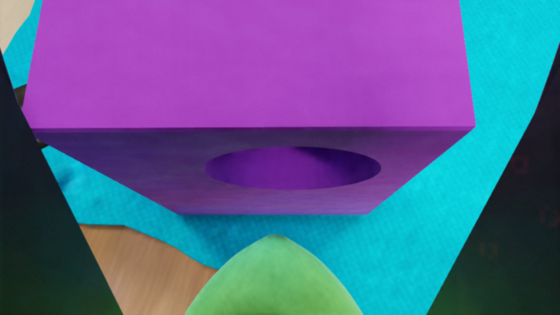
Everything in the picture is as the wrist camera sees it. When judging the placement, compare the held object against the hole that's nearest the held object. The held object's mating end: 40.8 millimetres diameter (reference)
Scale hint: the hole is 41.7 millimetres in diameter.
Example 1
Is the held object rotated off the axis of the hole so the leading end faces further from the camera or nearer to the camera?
further
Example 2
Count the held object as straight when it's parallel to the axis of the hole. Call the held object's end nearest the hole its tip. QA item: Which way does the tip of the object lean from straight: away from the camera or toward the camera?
The tip leans 9.2° away from the camera.
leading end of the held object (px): (275, 234)
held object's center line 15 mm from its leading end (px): (274, 306)
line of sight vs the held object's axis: 75.4°
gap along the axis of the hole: 15 mm
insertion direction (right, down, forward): [0.00, -0.96, 0.27]
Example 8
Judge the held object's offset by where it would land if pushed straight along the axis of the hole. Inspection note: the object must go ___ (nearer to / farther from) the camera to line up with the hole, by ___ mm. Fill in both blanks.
Farther from, 4 mm
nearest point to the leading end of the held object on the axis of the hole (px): (292, 236)
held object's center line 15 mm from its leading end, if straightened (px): (274, 306)
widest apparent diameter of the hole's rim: 178 px
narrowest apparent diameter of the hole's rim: 43 px
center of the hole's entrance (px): (291, 172)
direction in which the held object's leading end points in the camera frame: [0.00, -0.91, 0.42]
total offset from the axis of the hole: 6 mm
